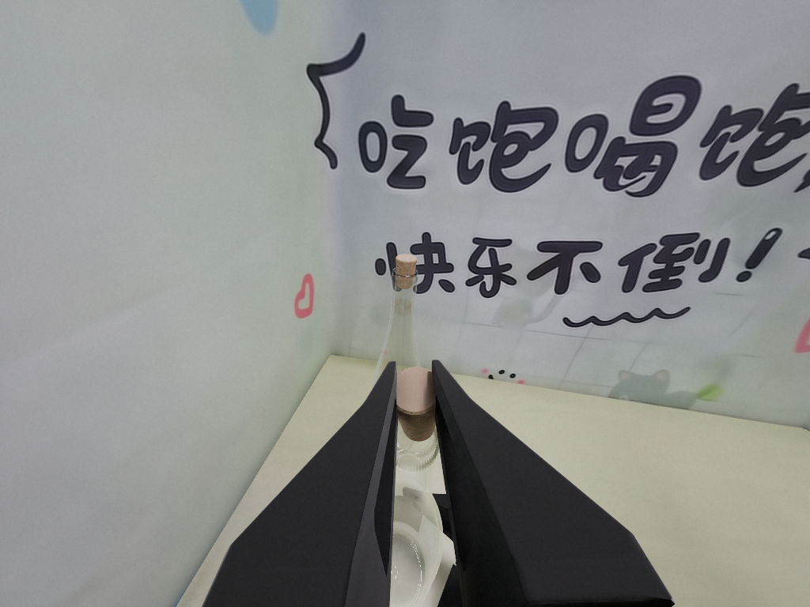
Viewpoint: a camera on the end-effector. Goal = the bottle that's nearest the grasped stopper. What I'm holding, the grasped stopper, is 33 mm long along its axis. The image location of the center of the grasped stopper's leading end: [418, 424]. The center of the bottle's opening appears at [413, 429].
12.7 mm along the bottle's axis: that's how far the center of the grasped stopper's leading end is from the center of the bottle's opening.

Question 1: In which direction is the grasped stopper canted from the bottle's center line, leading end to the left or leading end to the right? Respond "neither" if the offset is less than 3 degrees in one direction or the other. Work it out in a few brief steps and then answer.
Leading end at [418, 424]
30 mm back along its center line: [415, 392]
If it were straight, that would be at [424, 384]
The difference has a component of 8.1 px to the left
At about 2.29 px/mm, that's 8.1 / 2.29 = 3.5 mm
Its tail end leans asin(3.5 / 30) = 7° that way, so its leading end points to the right
=> right
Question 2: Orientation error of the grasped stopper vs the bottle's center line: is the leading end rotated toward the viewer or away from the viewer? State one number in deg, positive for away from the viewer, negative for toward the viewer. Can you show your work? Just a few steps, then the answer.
If it were straight, the grasped stopper would be seen about 33° from end-on
It's seen about 25° from end-on
Its tail end leans 33 - 25 = 8° toward the viewer, so its leading end points away from the viewer
=> 8
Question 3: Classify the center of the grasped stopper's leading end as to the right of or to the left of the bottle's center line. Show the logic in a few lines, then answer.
Leading end at [418, 424], bottle at [413, 429]
Gap along the axis ≈ 12.7 mm
Pushed straight in, it lands at [416, 438]
Its miss has a component of 4.4 px to the right
Scale that way ≈ 1.85 px/mm
Offset = 4.4 / 1.85 = 2.4 mm
=> right
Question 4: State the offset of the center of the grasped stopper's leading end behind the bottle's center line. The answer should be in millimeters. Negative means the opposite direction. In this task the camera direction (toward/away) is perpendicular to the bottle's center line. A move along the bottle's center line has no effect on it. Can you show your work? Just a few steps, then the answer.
Leading end at [418, 424], bottle at [413, 429]
Gap along the axis ≈ 12.7 mm
Pushed straight in, it lands at [416, 438]
Its miss has a component of 8.7 px toward the viewer
Scale that way ≈ 1.77 px/mm
Offset = 8.7 / 1.77 = 4.9 mm
=> -4.9
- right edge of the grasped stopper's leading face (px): [435, 427]
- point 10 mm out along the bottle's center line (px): [414, 418]
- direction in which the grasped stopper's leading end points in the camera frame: [0.08, 0.78, 0.62]
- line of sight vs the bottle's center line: 32 degrees
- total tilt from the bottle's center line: 11 degrees
